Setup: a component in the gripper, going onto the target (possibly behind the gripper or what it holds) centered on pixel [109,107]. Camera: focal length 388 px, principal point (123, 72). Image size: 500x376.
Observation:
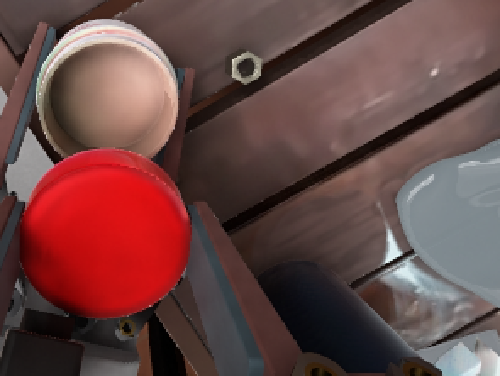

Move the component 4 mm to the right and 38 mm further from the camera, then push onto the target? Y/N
No. That move goes the wrong way. Move the component 4 mm to the right and 38 mm nearer to the camera. Then guide it straight on.
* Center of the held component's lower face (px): (105, 222)
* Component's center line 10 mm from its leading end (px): (106, 240)
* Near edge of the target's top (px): (105, 37)
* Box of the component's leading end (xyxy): [24, 147, 184, 291]
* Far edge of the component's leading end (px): (110, 291)
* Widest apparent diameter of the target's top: 141 px
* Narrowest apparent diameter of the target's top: 133 px
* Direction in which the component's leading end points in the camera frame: [-0.06, -0.21, 0.98]
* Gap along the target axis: 12 mm
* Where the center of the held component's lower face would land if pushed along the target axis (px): (104, 204)
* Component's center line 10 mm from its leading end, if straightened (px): (106, 240)
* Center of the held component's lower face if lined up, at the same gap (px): (110, 118)
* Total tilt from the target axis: 1 degree
